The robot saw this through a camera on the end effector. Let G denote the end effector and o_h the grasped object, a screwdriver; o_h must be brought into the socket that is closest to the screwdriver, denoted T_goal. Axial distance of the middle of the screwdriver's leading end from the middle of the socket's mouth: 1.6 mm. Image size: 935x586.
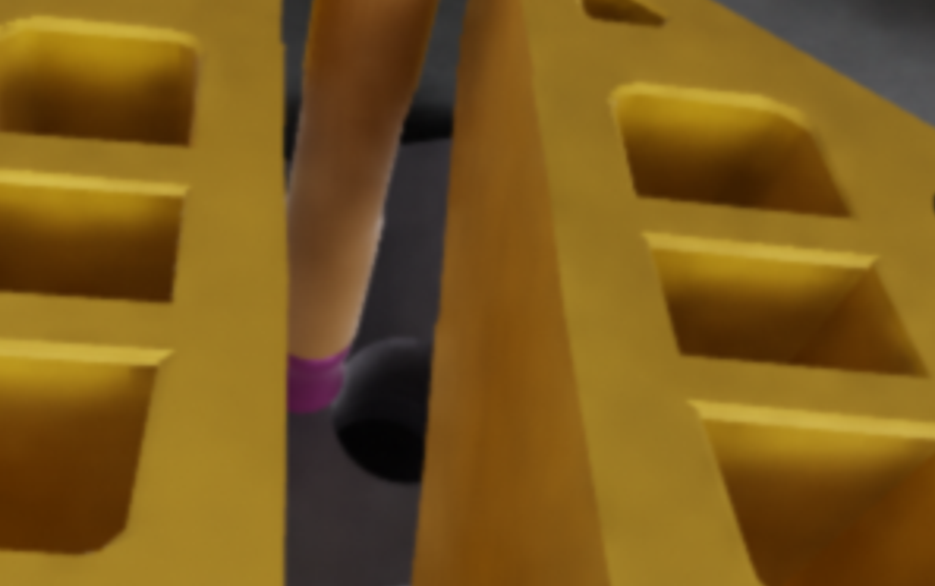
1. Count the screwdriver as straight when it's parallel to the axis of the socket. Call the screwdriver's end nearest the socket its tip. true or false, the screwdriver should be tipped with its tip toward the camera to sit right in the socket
false
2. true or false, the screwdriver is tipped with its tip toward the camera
true
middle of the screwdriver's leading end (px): [299, 377]
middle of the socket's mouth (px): [405, 409]
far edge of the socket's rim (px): [424, 340]
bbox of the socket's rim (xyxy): [331, 337, 479, 483]
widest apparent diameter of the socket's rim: 151 px
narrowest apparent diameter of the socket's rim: 143 px
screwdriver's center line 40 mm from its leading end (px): [357, 91]
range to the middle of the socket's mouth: 14.5 cm
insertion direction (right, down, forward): [-0.08, 0.45, 0.89]
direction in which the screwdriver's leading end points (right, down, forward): [-0.13, 0.63, 0.77]
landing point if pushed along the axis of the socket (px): [298, 383]
